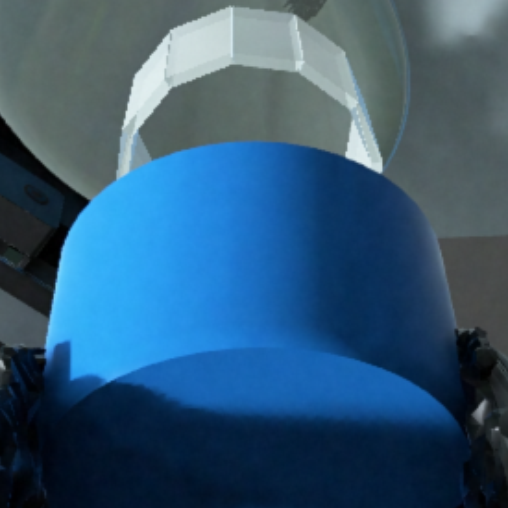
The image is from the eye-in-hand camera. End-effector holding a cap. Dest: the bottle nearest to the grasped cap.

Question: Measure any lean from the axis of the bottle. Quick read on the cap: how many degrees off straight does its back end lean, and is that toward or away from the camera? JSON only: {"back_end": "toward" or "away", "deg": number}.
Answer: {"back_end": "away", "deg": 17}
